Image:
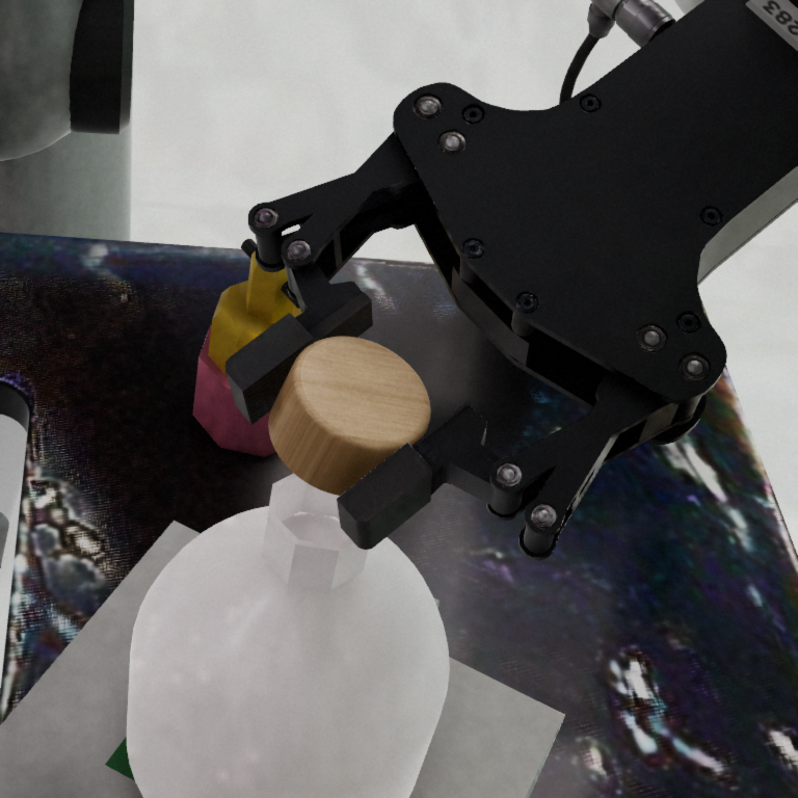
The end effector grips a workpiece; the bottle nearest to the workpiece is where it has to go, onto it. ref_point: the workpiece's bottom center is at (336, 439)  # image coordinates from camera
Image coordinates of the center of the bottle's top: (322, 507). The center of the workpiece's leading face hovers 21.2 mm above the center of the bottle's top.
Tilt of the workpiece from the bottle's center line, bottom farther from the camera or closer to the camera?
farther
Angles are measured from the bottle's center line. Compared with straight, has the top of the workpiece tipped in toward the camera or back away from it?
It has tipped 2 degrees in toward the camera.
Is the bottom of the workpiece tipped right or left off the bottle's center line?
left
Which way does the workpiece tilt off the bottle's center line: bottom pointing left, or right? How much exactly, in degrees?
left, 12°
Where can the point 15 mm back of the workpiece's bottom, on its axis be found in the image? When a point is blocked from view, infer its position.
(361, 394)
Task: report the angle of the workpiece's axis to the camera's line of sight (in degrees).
44°
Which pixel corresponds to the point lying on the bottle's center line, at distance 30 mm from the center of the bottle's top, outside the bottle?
(341, 410)
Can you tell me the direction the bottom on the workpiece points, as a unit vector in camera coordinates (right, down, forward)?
[-0.36, 0.63, 0.69]
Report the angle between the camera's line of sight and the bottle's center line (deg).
42°
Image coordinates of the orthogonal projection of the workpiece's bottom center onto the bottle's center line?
(335, 440)
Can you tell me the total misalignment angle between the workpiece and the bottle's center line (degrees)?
12°
